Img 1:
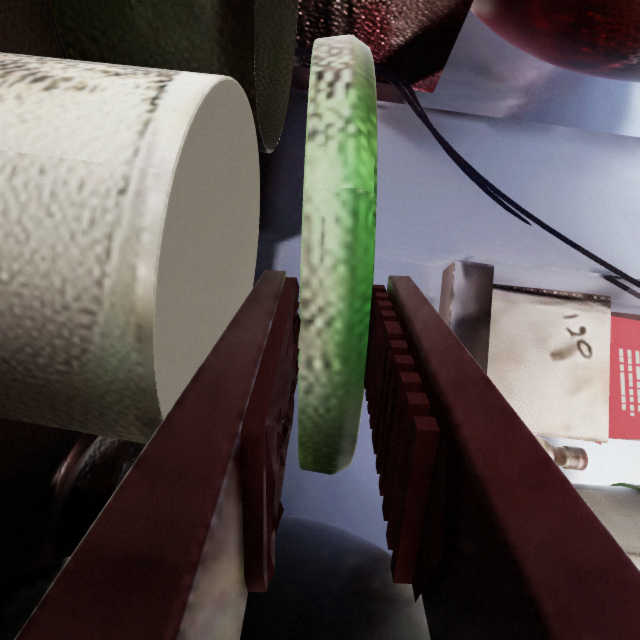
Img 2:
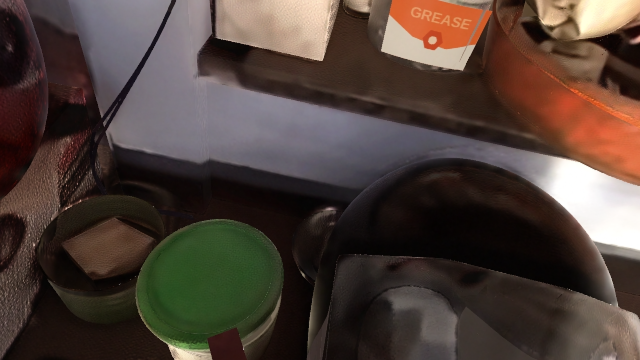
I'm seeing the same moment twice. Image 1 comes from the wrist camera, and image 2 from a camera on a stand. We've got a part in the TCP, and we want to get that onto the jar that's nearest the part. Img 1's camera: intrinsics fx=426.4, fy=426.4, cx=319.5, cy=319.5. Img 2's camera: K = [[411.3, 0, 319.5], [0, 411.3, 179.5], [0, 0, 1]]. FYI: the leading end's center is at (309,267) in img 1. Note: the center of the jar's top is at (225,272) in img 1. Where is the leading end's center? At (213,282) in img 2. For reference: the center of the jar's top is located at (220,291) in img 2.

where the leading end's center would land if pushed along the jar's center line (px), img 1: (223,254)
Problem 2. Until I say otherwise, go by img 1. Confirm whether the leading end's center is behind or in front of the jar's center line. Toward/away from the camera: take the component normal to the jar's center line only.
in front
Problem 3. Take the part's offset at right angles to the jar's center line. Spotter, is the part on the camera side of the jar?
Yes
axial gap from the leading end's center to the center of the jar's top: 2.70 cm
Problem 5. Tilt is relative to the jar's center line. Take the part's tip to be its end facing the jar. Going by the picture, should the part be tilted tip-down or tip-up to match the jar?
tip-up
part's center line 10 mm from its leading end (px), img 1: (341,268)
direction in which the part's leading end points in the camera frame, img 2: [-0.05, 0.69, 0.72]
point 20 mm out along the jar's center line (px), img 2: (220,280)
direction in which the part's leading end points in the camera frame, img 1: [-1.00, -0.04, 0.00]
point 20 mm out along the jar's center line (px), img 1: (286,281)
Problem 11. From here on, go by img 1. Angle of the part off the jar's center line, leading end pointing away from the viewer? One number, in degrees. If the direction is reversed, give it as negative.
-1
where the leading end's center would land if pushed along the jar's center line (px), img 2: (214,297)
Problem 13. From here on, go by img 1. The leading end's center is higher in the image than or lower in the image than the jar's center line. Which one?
higher
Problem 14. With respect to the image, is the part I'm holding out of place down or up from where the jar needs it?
up
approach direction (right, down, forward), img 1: [-0.99, -0.14, 0.01]
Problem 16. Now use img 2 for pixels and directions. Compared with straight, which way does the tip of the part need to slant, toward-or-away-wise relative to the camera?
Away from the camera
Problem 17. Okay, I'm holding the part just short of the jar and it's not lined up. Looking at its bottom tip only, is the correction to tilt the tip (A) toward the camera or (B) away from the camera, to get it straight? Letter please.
B
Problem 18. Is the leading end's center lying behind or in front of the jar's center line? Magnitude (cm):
0.44 cm in front
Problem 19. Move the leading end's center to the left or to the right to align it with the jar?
right
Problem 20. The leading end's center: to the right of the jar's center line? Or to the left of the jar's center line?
left
